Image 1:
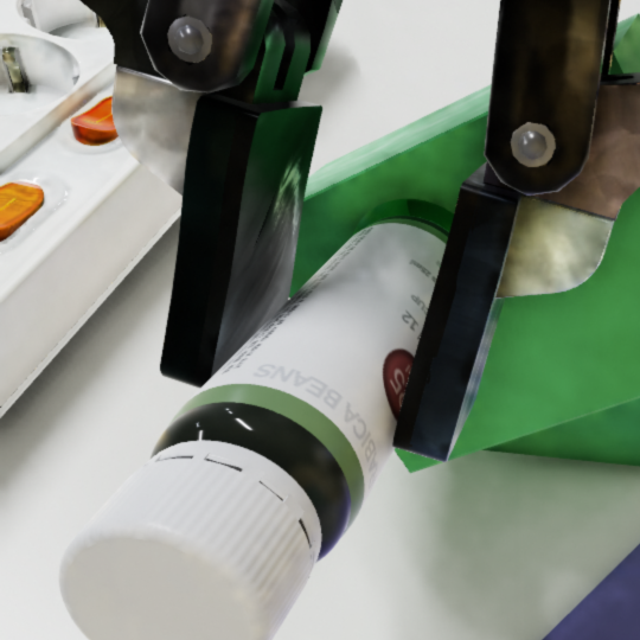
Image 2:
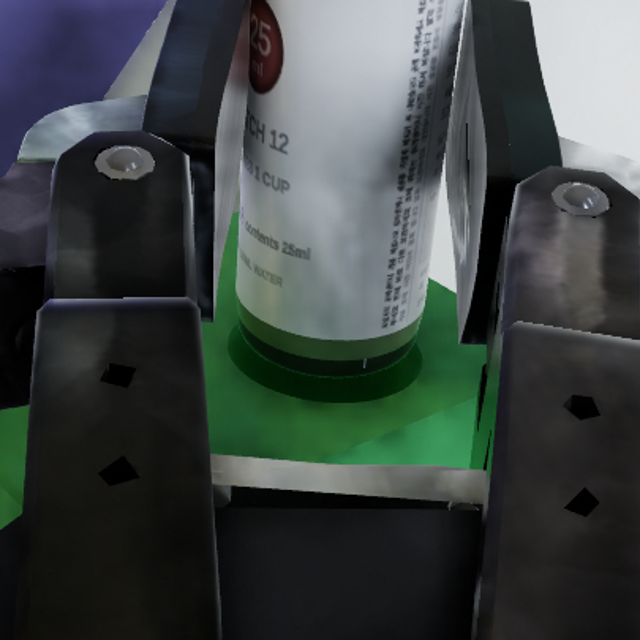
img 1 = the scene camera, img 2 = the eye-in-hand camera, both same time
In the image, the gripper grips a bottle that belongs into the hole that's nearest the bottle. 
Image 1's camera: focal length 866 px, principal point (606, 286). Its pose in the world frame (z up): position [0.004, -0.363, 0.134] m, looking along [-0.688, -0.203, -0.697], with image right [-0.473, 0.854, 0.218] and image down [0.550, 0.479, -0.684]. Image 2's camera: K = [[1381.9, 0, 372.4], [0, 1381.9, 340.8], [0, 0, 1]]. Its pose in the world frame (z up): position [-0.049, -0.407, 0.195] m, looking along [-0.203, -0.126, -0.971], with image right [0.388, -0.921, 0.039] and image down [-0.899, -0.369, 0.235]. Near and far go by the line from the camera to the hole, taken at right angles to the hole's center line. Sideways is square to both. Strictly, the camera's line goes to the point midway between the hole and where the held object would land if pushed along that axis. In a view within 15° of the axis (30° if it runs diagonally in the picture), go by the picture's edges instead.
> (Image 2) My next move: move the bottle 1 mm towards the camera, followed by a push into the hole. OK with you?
Yes. It's already straight, so go ahead.
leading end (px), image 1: (415, 272)
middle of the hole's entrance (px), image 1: (418, 265)
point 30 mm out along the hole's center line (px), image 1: (350, 351)
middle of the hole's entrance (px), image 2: (325, 350)
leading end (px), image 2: (326, 337)
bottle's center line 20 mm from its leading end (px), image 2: (339, 197)
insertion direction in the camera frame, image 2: [-0.12, 0.86, 0.49]
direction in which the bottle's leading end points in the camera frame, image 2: [-0.10, 0.85, 0.52]
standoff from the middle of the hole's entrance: 2 mm
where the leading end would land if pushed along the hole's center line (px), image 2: (325, 347)
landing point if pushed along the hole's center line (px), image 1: (418, 268)
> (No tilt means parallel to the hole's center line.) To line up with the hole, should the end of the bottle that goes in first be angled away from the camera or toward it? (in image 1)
toward
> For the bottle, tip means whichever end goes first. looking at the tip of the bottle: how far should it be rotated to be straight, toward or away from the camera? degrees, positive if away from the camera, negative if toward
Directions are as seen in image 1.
-2°
